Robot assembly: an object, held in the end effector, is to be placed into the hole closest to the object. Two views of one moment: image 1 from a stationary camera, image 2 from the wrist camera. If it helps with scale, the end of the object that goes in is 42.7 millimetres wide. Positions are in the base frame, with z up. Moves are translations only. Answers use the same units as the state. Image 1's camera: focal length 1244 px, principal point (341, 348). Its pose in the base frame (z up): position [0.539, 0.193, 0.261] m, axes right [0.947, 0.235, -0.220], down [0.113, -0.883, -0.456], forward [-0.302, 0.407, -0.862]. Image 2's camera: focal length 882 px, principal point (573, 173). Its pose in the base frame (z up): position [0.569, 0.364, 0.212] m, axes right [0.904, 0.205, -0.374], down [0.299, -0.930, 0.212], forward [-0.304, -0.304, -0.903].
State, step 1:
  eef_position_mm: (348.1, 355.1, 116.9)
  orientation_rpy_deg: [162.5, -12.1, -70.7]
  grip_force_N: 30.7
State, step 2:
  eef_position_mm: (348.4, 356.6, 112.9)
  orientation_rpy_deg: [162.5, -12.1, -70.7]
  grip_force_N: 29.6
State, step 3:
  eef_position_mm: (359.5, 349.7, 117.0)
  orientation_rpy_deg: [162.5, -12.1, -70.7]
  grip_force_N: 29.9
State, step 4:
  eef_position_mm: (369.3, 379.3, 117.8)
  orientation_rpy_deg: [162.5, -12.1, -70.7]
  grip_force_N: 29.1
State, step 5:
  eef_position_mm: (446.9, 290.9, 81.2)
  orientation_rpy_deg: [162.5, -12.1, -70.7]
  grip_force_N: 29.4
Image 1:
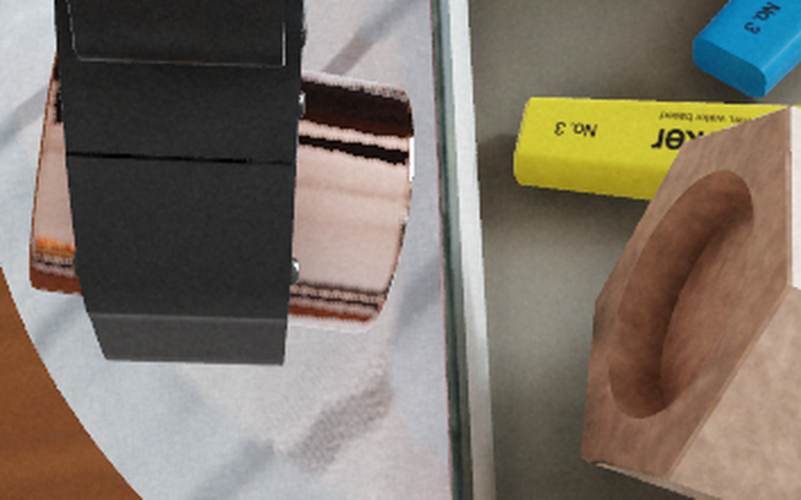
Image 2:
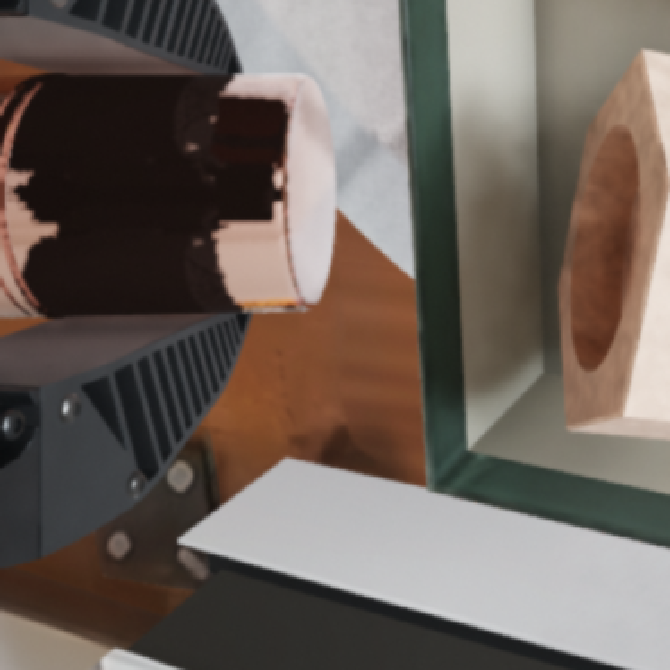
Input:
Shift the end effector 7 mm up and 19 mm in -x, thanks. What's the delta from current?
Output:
(-19.0, 0.0, 7.0)
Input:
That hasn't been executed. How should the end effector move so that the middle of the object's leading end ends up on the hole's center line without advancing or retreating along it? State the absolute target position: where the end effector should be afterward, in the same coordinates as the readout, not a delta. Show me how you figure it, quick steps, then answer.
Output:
Now at (446.9, 290.9, 81.2)
Move by (4.1, 0.6, 7.0)
x: 446.9 + 4.1 = 451.0
y: 290.9 + 0.6 = 291.5
z: 81.2 + 7.0 = 88.2
So: (451.0, 291.5, 88.2)
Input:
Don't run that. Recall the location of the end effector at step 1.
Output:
(348.1, 355.1, 116.9)
